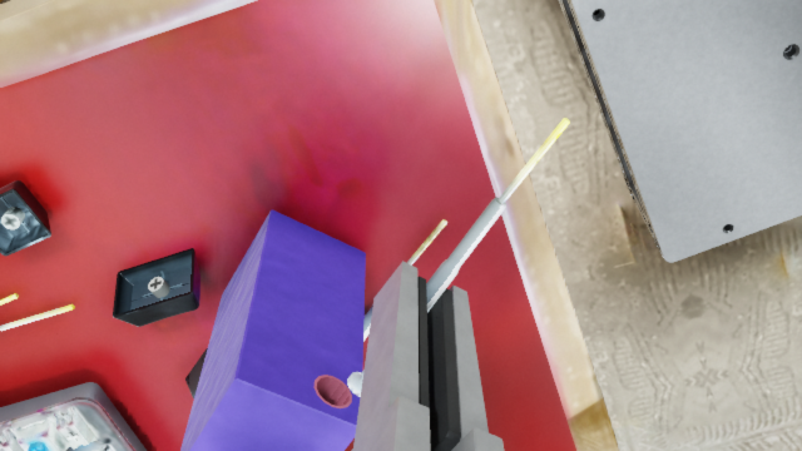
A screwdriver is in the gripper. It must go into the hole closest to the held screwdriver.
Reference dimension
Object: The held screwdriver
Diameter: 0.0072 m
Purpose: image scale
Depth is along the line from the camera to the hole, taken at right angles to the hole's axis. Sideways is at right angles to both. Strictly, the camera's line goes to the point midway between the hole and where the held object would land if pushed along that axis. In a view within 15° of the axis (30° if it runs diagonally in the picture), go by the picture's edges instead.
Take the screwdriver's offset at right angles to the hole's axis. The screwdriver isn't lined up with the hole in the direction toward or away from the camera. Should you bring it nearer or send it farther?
Nearer

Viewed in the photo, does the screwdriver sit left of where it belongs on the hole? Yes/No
No
